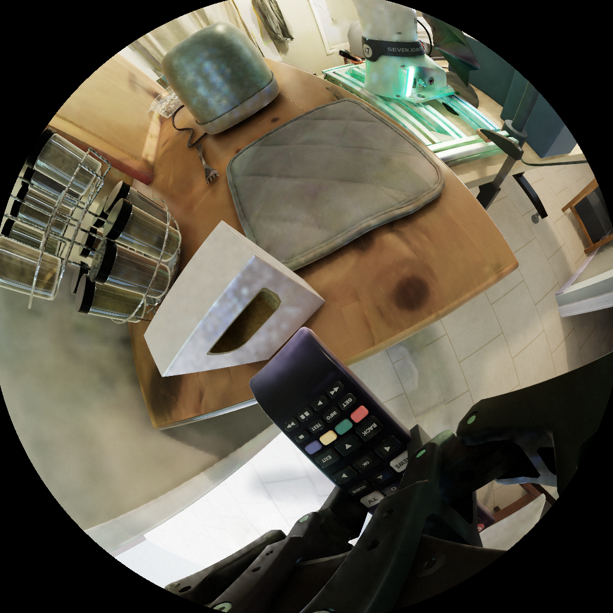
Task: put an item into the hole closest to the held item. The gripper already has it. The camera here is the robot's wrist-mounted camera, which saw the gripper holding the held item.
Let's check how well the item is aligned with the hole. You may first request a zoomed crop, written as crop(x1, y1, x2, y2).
crop(180, 210, 500, 530)
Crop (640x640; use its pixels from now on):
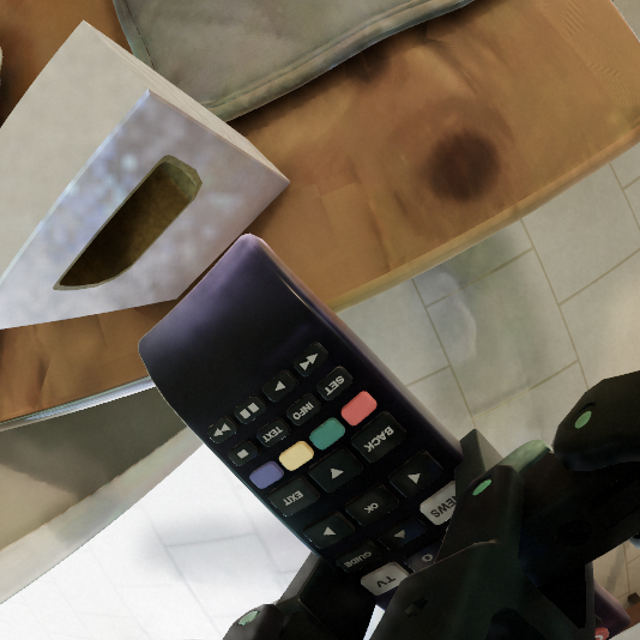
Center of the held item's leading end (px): (196, 287)
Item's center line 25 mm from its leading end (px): (260, 361)
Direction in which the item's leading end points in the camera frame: [-0.66, -0.69, 0.30]
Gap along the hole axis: 22.1 mm
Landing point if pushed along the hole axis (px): (145, 226)

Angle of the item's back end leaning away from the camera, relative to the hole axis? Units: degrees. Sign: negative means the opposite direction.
0.5

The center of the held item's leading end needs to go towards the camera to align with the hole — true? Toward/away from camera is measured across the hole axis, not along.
Yes

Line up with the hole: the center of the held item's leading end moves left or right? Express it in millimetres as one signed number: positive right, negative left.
-3.4
